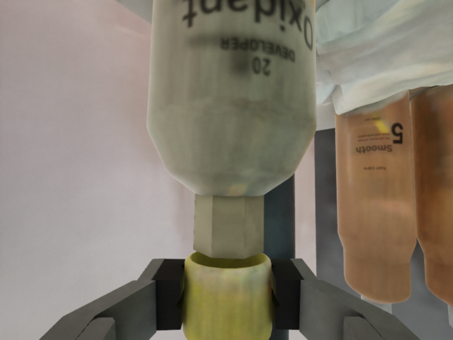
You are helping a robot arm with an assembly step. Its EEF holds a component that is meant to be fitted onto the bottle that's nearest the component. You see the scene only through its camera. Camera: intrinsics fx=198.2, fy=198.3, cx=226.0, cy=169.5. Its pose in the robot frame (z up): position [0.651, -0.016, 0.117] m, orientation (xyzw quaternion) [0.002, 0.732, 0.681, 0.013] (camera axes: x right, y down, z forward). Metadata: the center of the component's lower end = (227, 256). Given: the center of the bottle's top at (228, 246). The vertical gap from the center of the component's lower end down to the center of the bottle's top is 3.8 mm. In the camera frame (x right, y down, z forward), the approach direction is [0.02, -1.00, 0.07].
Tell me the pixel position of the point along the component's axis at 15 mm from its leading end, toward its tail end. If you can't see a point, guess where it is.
(227, 296)

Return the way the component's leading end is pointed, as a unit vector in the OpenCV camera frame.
[0.01, -0.99, 0.16]

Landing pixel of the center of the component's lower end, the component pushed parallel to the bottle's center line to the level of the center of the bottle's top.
(228, 246)

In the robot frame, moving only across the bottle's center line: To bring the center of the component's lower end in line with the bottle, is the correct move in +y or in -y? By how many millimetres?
0 mm

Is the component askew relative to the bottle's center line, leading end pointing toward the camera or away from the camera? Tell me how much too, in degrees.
5.0 degrees away

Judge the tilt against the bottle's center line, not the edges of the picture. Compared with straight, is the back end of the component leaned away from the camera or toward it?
Toward the camera

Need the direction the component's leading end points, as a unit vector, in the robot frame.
[0.01, 0.09, -1.00]

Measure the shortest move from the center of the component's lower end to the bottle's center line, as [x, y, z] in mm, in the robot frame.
[-0.3, 0.1, 0.0]
